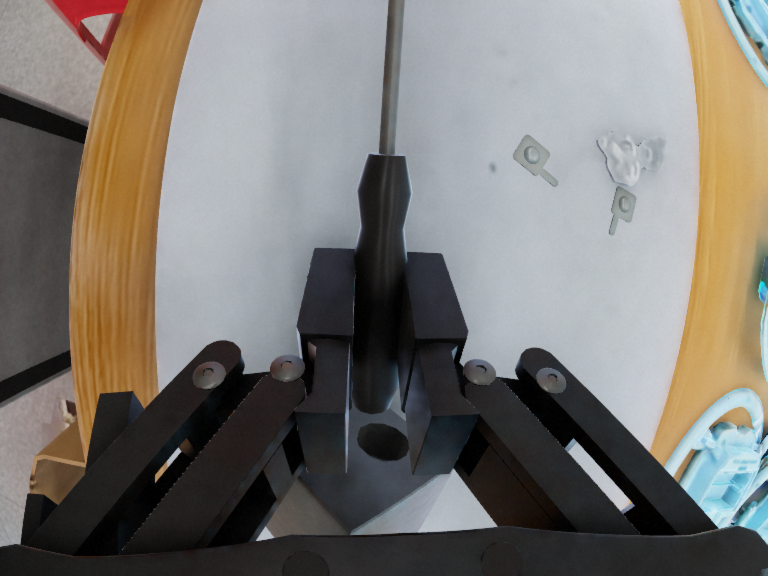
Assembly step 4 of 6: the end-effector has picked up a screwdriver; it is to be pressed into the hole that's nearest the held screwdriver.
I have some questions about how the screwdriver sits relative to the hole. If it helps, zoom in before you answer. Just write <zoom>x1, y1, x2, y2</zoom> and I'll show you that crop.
<zoom>200, 260, 470, 530</zoom>
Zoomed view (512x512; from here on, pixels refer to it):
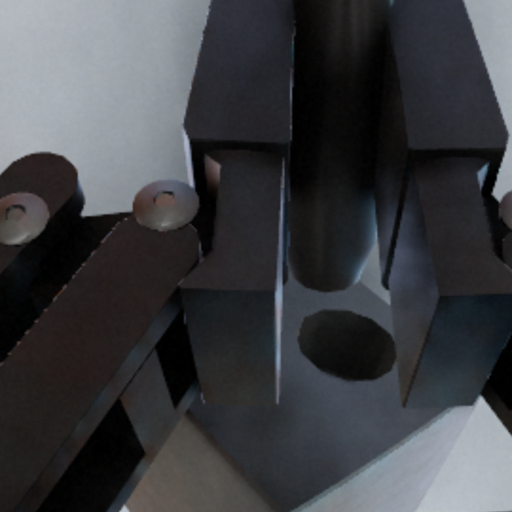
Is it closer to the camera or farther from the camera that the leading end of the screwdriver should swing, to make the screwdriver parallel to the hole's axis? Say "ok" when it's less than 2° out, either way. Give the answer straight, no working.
Closer
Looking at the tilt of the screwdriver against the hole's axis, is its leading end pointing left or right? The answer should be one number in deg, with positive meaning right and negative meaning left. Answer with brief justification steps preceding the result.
Leading end at (325, 274)
20 mm back along its center line: (334, 119)
If it were straight, that would be at (374, 116)
The difference has a component of 35.7 px left
At about 10.27 px/mm, that's 35.7 / 10.27 = 3.5 mm
Its tail end leans asin(3.5 / 20) = 10° that way, so its leading end points right
So: 10
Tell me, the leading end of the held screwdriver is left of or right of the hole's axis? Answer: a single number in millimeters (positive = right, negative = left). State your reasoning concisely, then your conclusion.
Leading end at (325, 274), hole at (347, 343)
Gap along the axis ≈ 11.0 mm
Pushed straight in, it lands at (304, 344)
Its miss has a component of 41.2 px left
Scale that way ≈ 8.32 px/mm
Offset = 41.2 / 8.32 = 5.0 mm
So: -5.0
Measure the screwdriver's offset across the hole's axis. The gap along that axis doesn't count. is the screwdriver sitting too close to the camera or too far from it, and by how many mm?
too close to the camera, 2.6 mm
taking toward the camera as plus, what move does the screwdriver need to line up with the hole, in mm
-2.6 mm
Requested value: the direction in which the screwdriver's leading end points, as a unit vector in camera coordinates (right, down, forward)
[-0.06, 0.91, 0.42]
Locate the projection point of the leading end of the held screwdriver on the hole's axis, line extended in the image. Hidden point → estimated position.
(372, 275)
